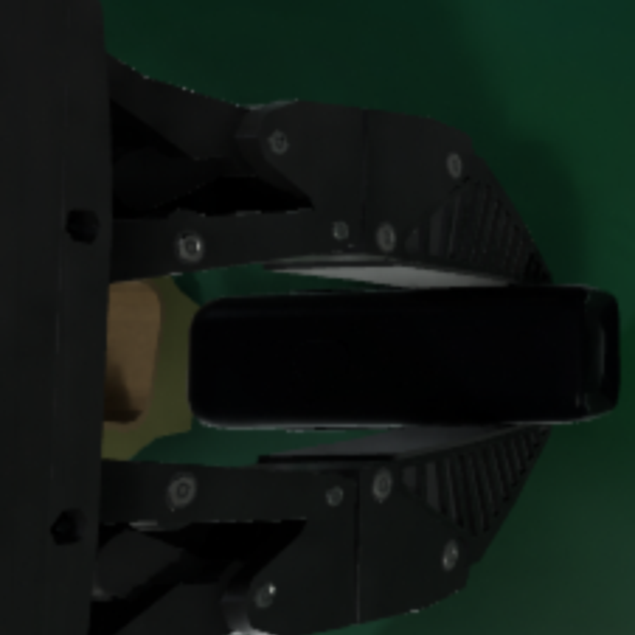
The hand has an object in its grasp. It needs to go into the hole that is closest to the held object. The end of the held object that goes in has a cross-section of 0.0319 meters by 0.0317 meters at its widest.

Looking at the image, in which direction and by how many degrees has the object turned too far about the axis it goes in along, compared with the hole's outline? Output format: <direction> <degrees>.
counterclockwise 10
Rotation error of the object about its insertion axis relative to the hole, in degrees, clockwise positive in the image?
-10
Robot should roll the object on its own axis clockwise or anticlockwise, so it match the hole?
clockwise
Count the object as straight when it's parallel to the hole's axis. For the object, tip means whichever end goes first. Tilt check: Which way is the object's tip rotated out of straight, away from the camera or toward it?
The tip is rotated 20° away from the camera.
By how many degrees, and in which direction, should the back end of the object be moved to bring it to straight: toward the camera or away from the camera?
20°, away from the camera
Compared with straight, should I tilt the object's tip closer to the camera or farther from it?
Closer to the camera.
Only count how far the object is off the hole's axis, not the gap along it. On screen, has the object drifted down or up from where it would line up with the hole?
Down
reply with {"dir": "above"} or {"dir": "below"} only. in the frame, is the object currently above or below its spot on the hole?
{"dir": "below"}
